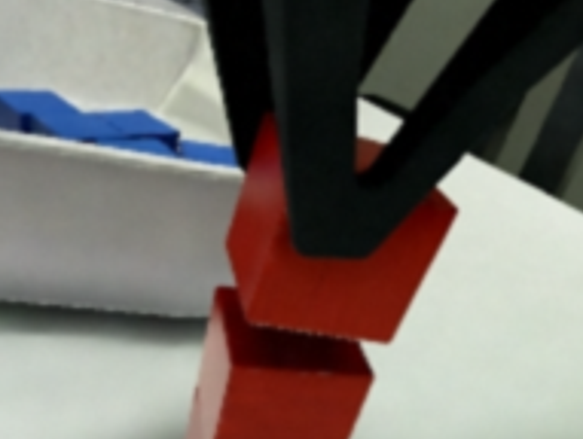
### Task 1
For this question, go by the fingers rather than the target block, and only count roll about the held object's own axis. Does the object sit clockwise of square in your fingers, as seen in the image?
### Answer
Yes
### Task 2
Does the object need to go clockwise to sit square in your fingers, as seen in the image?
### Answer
No
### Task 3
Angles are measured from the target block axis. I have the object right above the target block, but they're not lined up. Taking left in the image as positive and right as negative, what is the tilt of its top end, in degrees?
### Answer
-5°
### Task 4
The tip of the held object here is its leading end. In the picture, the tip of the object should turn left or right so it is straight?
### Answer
right
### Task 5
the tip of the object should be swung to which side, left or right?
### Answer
right
